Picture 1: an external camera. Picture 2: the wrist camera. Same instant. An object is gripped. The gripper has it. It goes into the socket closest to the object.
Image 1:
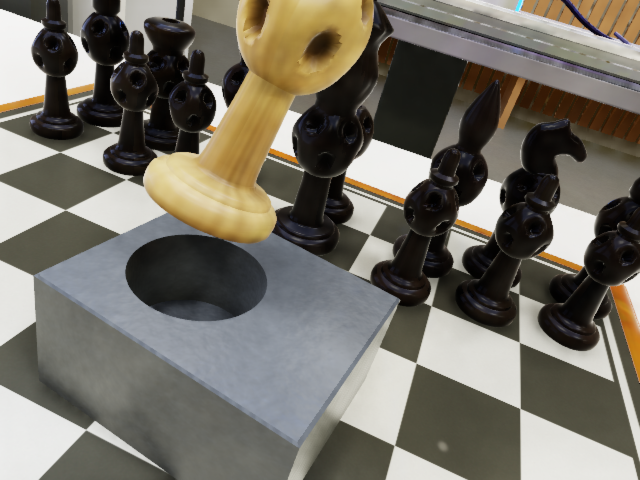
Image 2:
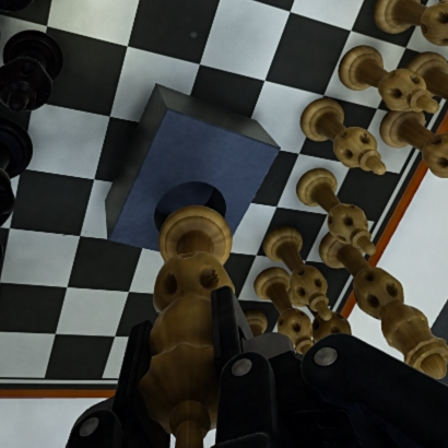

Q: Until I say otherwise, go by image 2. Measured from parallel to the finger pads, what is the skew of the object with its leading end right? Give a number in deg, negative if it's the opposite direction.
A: 0
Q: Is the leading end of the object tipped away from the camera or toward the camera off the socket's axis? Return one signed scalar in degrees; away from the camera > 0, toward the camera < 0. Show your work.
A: Leading end at (195, 238)
50 mm back along its center line: (194, 293)
If it were straight, that would be at (223, 317)
The difference has a component of 27.2 px toward the camera
At about 1.91 px/mm, that's 27.2 / 1.91 = 14.2 mm
Its back end leans asin(14.2 / 50) = 16° that way, so its leading end points away from the camera
Final answer: 16
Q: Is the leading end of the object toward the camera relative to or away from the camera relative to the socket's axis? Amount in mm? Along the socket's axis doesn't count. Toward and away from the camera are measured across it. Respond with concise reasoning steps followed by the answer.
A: Image 2: leading end at (195, 238), socket at (190, 213)
Image 1: leading end at (207, 208), socket at (199, 273)
Let g be the gap along the axis, d the offset away from image 2's camera, and s the offset to the right in image 2
s ≈ -2.0 mm
In image 2 it looks 12.0 mm out along the axis: 0.59 g + 0.81 d + 0.01 s = 12.0
In image 1 it looks 17.1 mm out along the axis: 0.79 g - 0.08 d - 0.61 s = 17.1
Solving: g = 20.1 mm, d = 0.2 mm
Final answer: away, 0.2 mm
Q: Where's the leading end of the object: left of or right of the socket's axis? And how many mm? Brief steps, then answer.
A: Leading end at (195, 238), socket at (190, 213)
Gap along the axis ≈ 20.0 mm
Pushed straight in, it lands at (187, 215)
Its miss has a component of 3.9 px left
Scale that way ≈ 1.92 px/mm
Offset = 3.9 / 1.92 = 2.0 mm
Final answer: left, 2.0 mm
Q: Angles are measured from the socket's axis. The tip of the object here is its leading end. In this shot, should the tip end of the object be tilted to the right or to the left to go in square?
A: It should be tilted to the left.
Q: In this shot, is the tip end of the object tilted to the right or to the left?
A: It's tilted to the right.
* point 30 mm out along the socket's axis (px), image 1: (214, 178)
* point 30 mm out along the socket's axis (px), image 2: (203, 249)
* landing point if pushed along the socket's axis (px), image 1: (197, 268)
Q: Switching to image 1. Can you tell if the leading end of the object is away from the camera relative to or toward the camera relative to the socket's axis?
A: away
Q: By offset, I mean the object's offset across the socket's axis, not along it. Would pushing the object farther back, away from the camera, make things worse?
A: Yes
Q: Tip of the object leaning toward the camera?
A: Yes
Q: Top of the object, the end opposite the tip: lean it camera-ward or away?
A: Camera-ward
